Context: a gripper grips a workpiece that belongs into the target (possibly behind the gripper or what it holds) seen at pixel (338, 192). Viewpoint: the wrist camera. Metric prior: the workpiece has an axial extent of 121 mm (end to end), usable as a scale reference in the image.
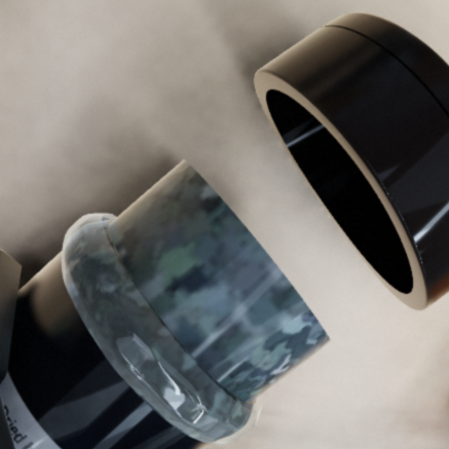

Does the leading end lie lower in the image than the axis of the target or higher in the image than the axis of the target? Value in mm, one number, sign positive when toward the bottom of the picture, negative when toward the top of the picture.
+0.1
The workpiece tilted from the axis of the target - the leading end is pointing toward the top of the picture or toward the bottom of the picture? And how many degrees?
up, 4.5°
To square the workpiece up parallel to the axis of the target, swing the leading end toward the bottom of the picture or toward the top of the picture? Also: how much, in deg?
down, 4.5°
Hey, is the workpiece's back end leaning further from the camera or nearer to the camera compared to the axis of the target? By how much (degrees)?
nearer, 2.6°
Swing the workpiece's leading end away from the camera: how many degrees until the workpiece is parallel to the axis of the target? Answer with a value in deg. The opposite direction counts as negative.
-2.6
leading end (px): (258, 249)
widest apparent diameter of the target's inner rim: 246 px
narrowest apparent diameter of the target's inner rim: 49 px
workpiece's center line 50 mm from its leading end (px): (59, 406)
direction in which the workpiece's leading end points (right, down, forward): [0.75, -0.63, -0.22]
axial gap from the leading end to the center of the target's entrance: 17.5 mm
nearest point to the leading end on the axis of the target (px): (258, 249)
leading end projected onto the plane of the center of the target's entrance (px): (336, 193)
